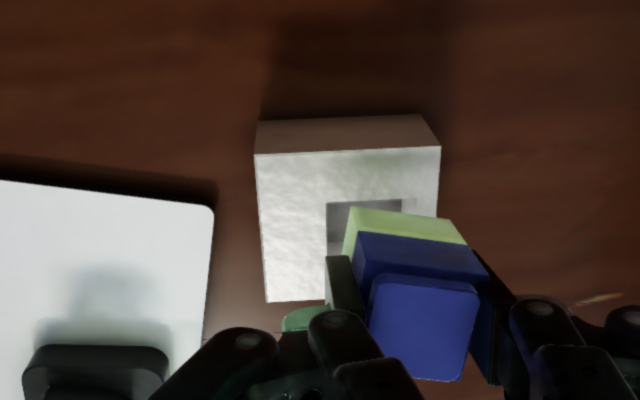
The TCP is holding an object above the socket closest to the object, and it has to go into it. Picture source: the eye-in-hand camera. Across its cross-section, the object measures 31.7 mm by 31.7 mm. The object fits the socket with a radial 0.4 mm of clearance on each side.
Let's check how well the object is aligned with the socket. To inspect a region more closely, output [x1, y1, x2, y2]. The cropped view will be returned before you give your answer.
[240, 30, 610, 400]
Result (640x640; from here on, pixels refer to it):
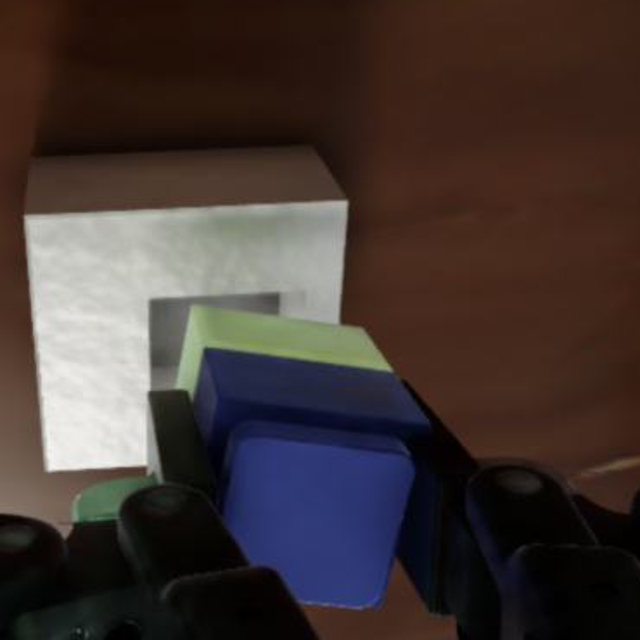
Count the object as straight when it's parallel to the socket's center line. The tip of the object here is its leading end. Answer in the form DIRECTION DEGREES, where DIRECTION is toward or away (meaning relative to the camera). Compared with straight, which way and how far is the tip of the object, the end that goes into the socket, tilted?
away 7
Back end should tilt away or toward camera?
away
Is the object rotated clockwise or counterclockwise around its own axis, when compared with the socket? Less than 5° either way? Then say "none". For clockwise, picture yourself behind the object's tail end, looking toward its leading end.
clockwise
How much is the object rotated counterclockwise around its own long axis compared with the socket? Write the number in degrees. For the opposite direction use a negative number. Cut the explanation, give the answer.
-11
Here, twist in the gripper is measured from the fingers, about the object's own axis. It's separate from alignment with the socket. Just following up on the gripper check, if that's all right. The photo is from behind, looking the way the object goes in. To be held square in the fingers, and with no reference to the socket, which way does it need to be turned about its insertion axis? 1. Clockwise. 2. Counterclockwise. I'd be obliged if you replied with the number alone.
2
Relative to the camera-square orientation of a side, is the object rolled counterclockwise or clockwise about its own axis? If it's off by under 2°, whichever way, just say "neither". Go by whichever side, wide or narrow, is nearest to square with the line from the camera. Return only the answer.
clockwise
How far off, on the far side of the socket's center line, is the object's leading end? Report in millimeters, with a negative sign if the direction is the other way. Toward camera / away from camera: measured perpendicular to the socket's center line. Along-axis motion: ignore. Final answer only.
-8.2
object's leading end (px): [260, 395]
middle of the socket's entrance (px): [226, 362]
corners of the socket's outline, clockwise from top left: [147, 298], [306, 290], [298, 422], [151, 430]
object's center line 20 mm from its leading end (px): [280, 446]
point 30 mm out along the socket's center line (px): [248, 445]
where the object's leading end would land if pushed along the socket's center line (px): [238, 324]
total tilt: 8°
